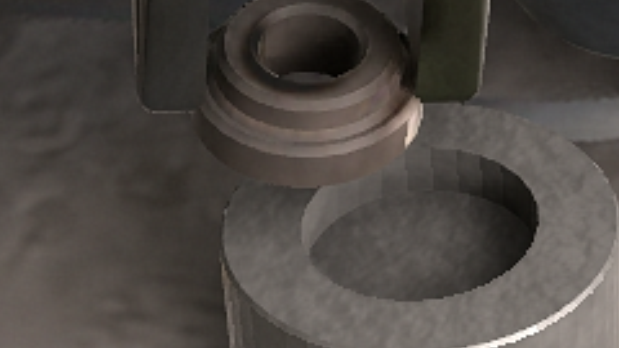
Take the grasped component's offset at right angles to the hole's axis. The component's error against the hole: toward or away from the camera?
Away

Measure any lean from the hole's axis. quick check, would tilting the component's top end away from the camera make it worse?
no

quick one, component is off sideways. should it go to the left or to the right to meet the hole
to the right

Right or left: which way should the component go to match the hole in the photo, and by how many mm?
Right, 11 mm

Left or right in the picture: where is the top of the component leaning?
Right

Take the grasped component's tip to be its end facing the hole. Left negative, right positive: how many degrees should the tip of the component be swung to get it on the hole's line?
5.4°

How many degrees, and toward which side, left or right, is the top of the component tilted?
5.4 degrees, right
